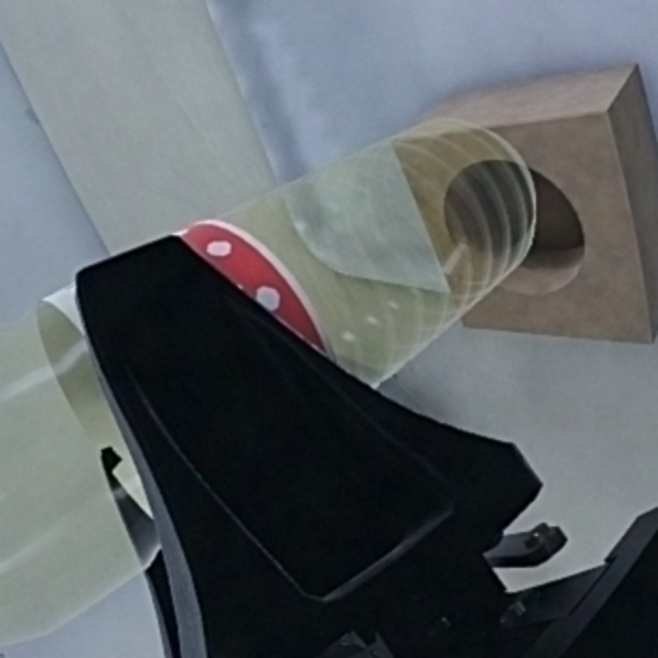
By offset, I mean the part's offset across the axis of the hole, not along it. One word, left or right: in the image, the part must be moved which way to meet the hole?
right
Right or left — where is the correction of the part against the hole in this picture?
Right
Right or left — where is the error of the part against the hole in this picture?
Left
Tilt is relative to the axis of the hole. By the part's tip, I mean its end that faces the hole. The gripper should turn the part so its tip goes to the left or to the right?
So the tip goes to the left.
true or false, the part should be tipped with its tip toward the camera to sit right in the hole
true
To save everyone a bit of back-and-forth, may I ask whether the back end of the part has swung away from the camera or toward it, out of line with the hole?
Toward
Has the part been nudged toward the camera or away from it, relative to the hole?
Toward it
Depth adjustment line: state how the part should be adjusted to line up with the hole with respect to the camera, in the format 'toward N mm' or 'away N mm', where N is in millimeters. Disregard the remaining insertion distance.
away 12 mm
